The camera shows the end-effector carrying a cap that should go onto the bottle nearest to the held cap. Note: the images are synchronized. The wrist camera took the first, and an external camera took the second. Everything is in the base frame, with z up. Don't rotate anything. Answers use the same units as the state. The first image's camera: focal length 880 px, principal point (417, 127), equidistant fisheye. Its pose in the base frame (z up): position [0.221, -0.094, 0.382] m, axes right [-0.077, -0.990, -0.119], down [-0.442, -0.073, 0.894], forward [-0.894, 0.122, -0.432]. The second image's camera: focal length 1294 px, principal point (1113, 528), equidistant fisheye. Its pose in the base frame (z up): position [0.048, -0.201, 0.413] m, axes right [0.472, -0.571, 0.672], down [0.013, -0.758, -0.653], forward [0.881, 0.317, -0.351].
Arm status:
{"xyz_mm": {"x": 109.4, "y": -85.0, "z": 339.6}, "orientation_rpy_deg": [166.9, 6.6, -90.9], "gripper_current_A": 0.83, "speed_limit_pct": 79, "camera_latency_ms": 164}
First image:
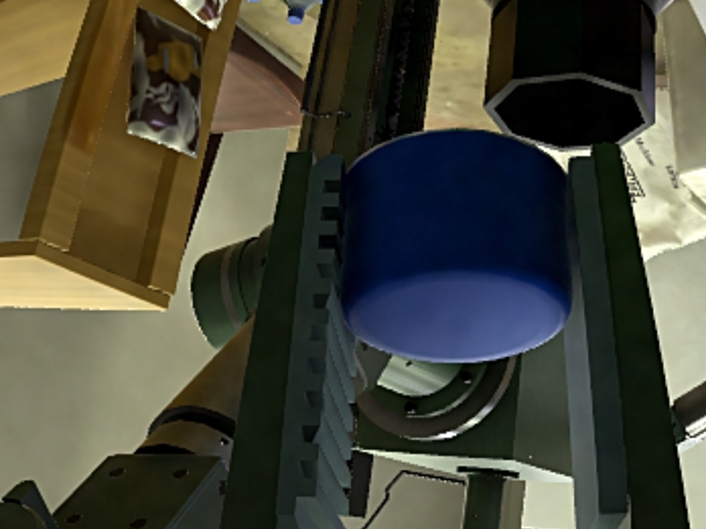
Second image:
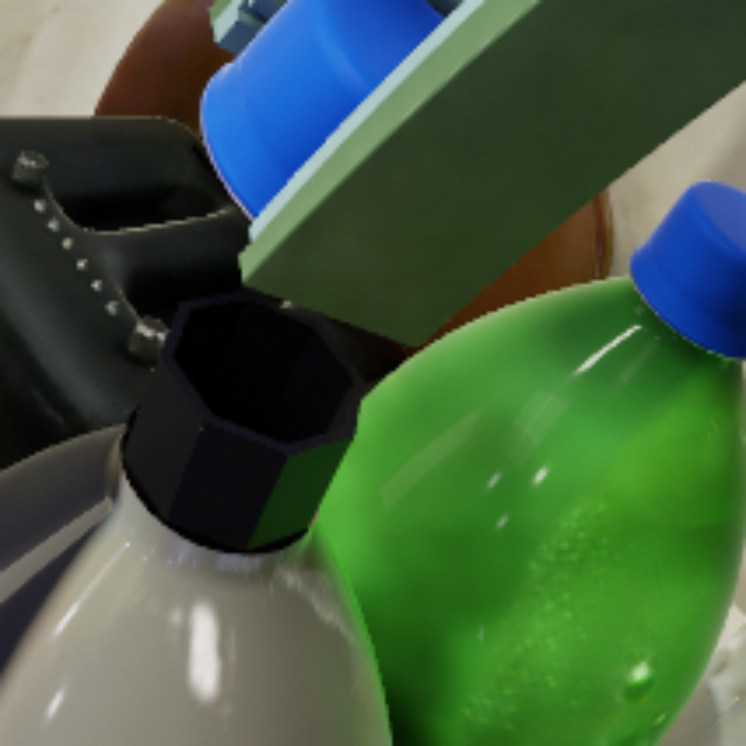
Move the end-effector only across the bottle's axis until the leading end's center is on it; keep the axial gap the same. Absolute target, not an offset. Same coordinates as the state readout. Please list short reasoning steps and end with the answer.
Now at {"x": 109.4, "y": -85.0, "z": 339.6}
Move by {"x": -2.8, "y": -15.2, "z": 0.0}
x: 109.4 - 2.8 = 106.6
y: -85.0 - 15.2 = -100.2
z: 339.6 + 0.0 = 339.6
Answer: {"x": 106.6, "y": -100.2, "z": 339.6}

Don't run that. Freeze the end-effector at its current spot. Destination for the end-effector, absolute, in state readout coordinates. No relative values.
{"x": 109.4, "y": -85.0, "z": 339.6}
